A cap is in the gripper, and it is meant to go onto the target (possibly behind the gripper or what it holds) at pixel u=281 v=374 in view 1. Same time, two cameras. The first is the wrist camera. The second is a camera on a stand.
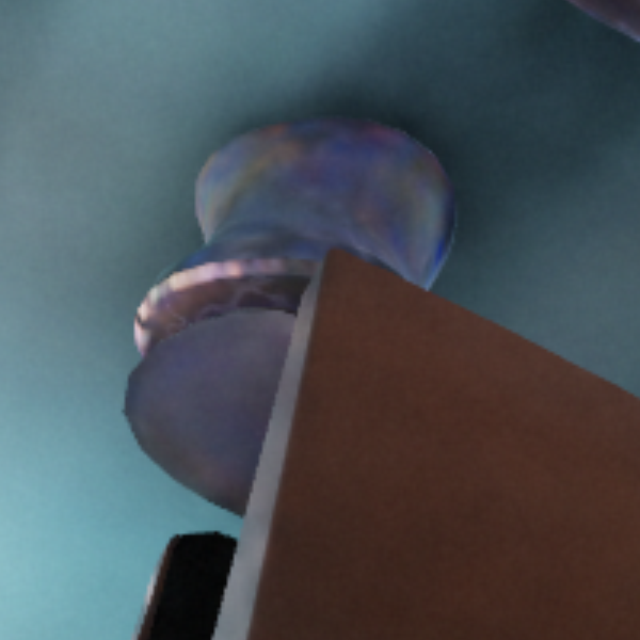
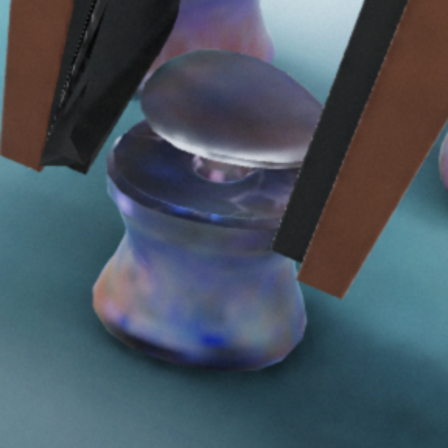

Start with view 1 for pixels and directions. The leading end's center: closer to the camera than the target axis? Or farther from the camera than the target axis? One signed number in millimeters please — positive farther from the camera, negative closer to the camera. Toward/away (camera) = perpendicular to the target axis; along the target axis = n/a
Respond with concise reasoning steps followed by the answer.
View 1: leading end at (263, 419), target at (281, 374)
View 2: leading end at (235, 113), target at (221, 156)
Let g be the gap along the axis, d the offset away from view 1's camera, and s the offset to the right in view 1
s ≈ -0.2 mm
In view 1 it looks 3.5 mm out along the axis: 0.73 g + 0.69 d = 3.5
In view 2 it looks 0.7 mm across the axis (right is positive): -0.99 d - 0.11 s = 0.7
Solving: g = 5.4 mm, d = -0.7 mm
=> -0.7
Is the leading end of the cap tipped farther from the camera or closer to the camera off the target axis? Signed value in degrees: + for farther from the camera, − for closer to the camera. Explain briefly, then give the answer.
If it were straight, the cap would be seen about 49° from end-on
It's seen about 41° from end-on
Its tail end leans 49 - 41 = 8° closer to the camera, so its leading end points farther from the camera
=> +8
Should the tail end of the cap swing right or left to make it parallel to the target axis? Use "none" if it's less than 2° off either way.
Right
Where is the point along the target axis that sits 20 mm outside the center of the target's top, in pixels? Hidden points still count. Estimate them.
(213, 588)
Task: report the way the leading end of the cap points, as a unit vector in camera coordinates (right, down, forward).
[0.26, -0.66, 0.71]
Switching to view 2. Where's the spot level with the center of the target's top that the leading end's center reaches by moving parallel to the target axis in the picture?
(228, 156)
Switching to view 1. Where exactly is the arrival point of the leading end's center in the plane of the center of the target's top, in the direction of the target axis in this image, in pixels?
(279, 368)
